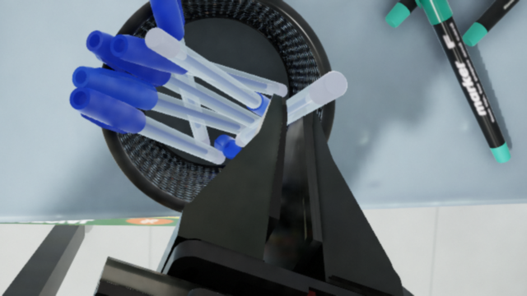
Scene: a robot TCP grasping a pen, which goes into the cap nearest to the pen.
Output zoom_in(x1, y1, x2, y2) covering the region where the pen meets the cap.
zoom_in(180, 100, 280, 200)
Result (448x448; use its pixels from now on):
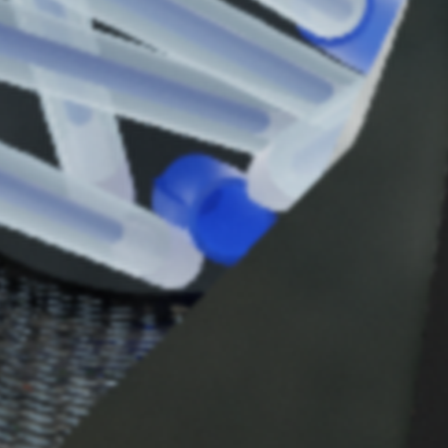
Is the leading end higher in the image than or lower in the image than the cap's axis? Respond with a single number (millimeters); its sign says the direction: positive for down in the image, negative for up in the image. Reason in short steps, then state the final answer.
Leading end at [249, 196], cap at [232, 220]
Gap along the axis ≈ 1.1 mm
Pushed straight in, it lands at [248, 195]
Its miss has a component of 25.3 px up in the image
Scale that way ≈ 9.42 px/mm
Offset = 25.3 / 9.42 = 2.7 mm
Answer: -2.7
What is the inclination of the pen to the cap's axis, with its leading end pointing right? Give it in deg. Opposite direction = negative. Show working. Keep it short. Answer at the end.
Leading end at [249, 196]
30 mm back along its center line: [318, 154]
If it were straight, that would be at [288, 225]
The difference has a component of 31.9 px right
At about 10.44 px/mm, that's 31.9 / 10.44 = 3.1 mm
Its rear end leans asin(3.1 / 30) = 6° that way, so its leading end points left
Answer: -6
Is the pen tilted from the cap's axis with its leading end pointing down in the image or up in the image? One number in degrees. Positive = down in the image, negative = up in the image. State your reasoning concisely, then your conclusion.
Leading end at [249, 196]
30 mm back along its center line: [318, 154]
If it were straight, that would be at [288, 225]
The difference has a component of 69.8 px up in the image
At about 10.5 px/mm, that's 69.8 / 10.5 = 6.6 mm
Its rear end leans asin(6.6 / 30) = 13° that way, so its leading end points down in the image
Answer: 13
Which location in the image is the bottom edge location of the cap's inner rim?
[232, 256]
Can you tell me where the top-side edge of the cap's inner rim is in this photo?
[232, 185]
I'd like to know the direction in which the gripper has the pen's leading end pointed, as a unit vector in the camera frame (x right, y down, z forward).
[-0.26, 0.13, 0.96]
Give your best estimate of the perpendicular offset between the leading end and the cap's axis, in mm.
3.2 mm
